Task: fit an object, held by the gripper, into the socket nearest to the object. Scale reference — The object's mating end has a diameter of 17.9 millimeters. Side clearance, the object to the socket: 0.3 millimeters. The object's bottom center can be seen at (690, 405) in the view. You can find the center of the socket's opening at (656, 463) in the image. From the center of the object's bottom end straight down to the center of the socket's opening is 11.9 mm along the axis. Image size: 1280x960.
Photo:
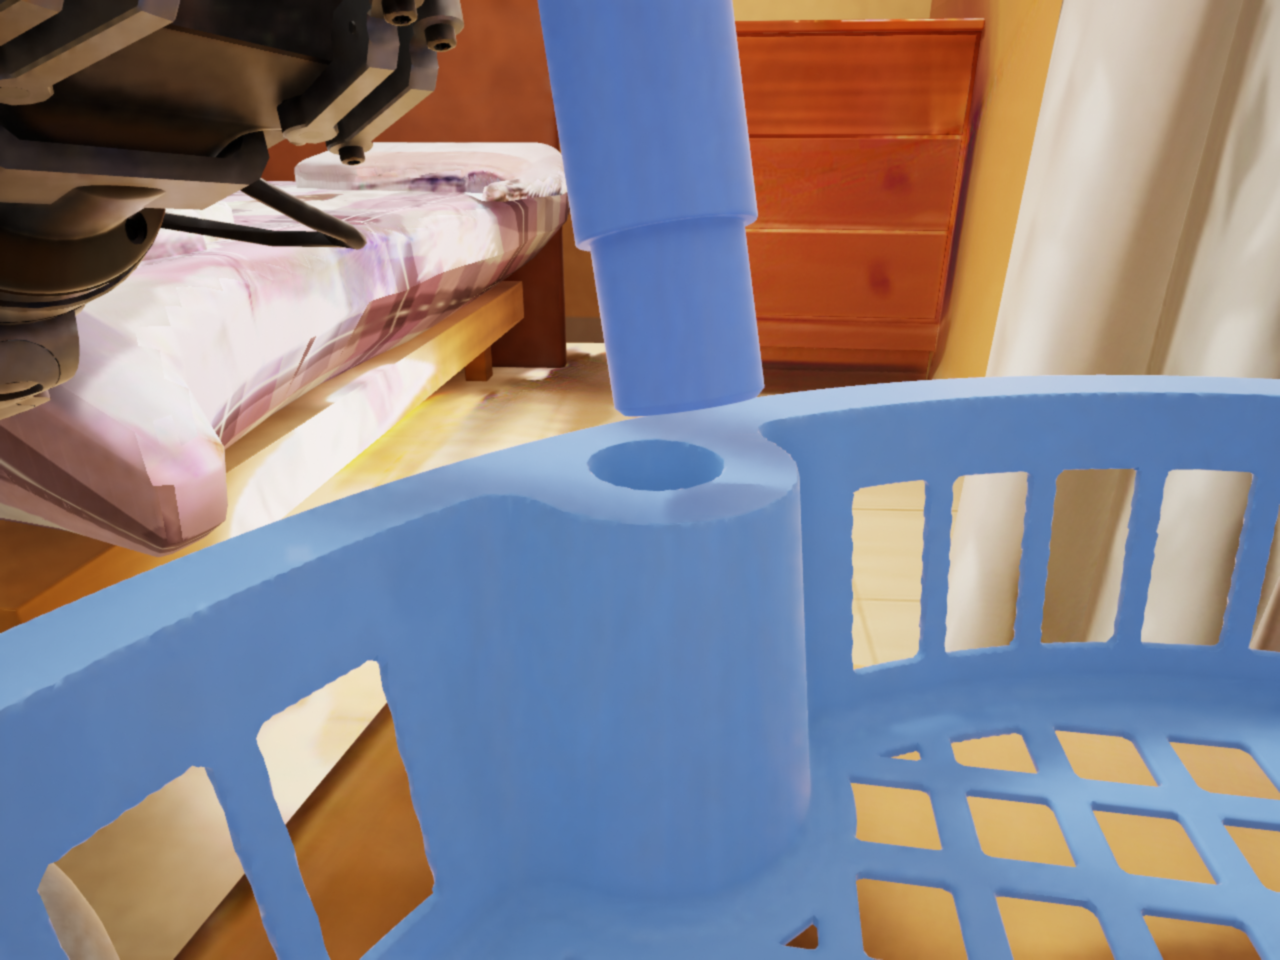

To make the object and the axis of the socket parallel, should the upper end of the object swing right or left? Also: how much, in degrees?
right, 9°
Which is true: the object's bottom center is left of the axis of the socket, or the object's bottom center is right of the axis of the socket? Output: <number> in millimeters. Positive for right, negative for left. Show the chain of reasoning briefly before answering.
Bottom at (690, 405), socket at (656, 463)
Gap along the axis ≈ 11.9 mm
Pushed straight in, it lands at (687, 496)
Its miss has a component of 31.8 px right
Scale that way ≈ 7.58 px/mm
Offset = 31.8 / 7.58 = 4.2 mm
Final answer: 4.2
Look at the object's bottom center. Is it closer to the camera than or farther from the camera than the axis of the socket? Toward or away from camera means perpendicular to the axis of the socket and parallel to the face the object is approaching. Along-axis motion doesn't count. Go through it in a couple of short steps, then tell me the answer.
Bottom at (690, 405), socket at (656, 463)
Gap along the axis ≈ 11.9 mm
Pushed straight in, it lands at (687, 496)
Its miss has a component of 32.4 px closer to the camera
Scale that way ≈ 2.93 px/mm
Offset = 32.4 / 2.93 = 11.1 mm
Final answer: closer
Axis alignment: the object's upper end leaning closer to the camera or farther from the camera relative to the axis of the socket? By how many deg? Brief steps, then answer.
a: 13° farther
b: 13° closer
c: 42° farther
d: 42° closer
If it were straight, the object would be seen about 73° from end-on
It's seen about 86° from end-on
Its upper end leans 86 - 73 = 13° farther from the camera, so its bottom points closer to the camera
Final answer: a
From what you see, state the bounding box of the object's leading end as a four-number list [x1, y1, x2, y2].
[616, 394, 764, 418]
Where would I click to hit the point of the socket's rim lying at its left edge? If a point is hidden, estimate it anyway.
(588, 461)
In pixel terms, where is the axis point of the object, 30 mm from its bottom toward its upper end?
(654, 144)
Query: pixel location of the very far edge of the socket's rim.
(657, 440)
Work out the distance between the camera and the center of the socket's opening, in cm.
11.0 cm
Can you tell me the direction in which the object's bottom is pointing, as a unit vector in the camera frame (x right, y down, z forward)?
[0.15, 0.98, 0.16]
